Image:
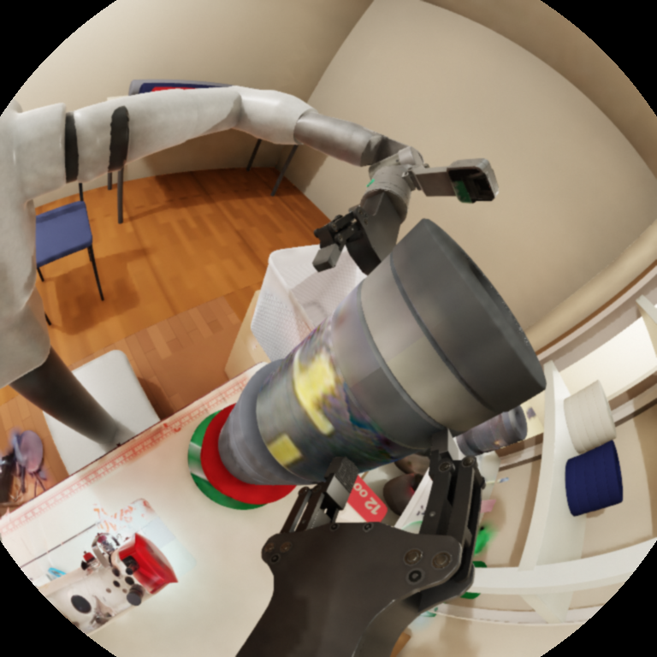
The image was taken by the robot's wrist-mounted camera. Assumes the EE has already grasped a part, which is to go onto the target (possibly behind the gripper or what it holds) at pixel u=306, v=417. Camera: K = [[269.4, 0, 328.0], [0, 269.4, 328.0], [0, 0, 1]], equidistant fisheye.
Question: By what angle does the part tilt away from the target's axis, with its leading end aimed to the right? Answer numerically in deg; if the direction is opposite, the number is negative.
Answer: -8

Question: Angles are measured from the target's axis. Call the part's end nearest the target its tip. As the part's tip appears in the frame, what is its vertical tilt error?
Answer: Tip tilted down

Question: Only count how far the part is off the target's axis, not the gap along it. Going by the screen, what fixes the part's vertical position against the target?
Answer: Bring it higher

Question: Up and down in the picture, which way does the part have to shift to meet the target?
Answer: Up

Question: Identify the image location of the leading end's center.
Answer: [315, 419]

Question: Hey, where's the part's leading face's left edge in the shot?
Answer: [255, 404]

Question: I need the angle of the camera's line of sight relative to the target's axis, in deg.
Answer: 28

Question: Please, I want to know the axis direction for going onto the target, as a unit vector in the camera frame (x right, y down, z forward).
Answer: [-0.47, 0.52, 0.72]

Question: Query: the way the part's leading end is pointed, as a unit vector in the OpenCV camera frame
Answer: [-0.58, 0.56, 0.59]

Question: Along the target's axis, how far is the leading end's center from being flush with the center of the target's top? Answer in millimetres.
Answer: 15.5 mm

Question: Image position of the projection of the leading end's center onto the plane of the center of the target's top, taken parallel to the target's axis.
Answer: [308, 423]
